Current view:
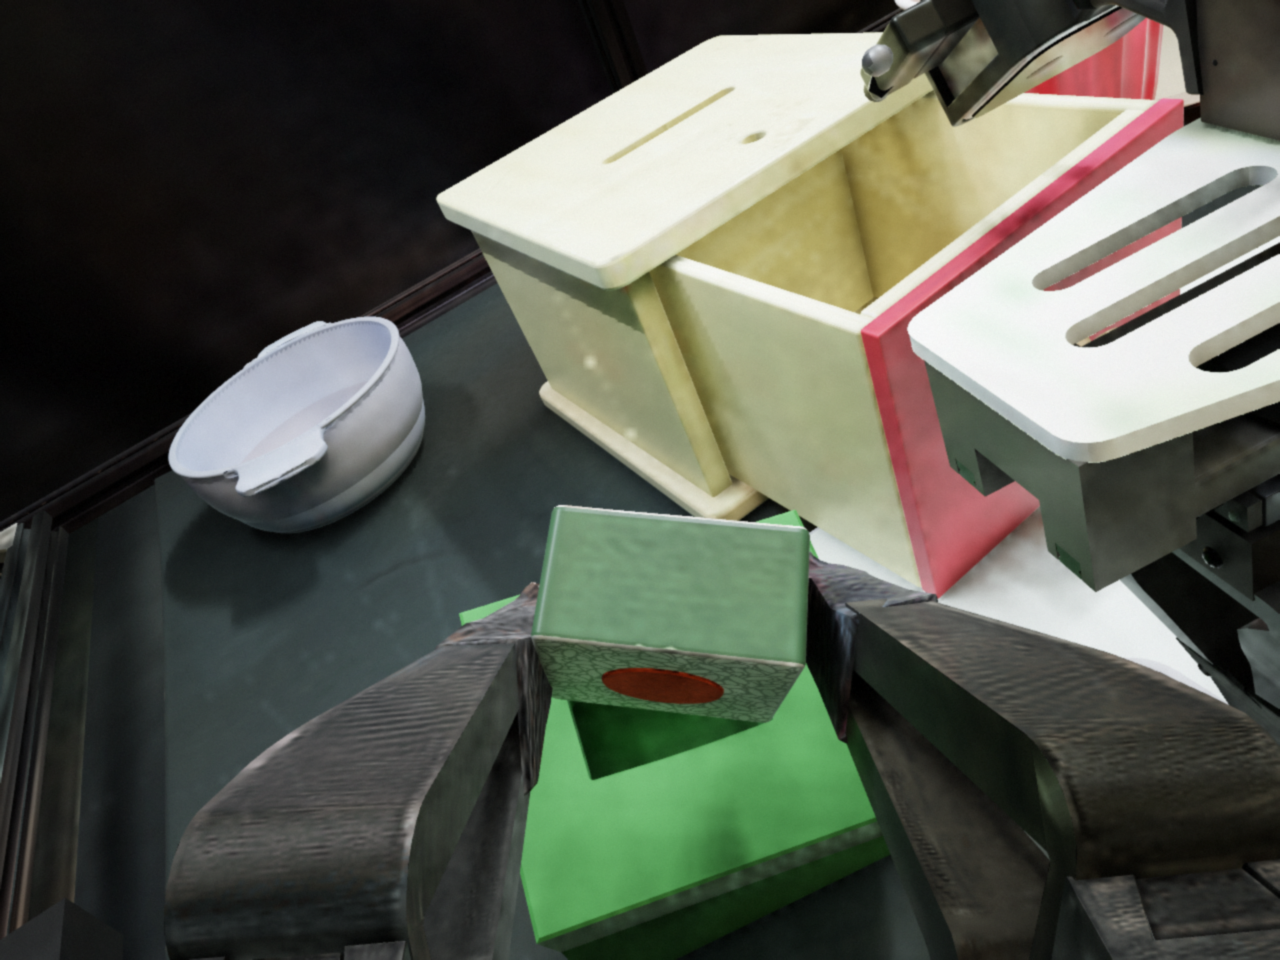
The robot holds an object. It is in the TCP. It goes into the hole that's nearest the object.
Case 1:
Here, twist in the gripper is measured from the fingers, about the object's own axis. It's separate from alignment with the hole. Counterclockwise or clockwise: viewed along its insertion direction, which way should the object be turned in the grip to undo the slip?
It should be turned counterclockwise in the grip.
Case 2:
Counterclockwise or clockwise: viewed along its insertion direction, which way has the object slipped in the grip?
It has slipped clockwise in the grip.
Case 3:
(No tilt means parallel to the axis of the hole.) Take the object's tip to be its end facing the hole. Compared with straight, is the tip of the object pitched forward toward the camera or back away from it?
The tip is pitched back away from the camera.
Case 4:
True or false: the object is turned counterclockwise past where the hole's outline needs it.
False
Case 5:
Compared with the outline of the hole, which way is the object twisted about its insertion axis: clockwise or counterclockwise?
It's twisted clockwise.
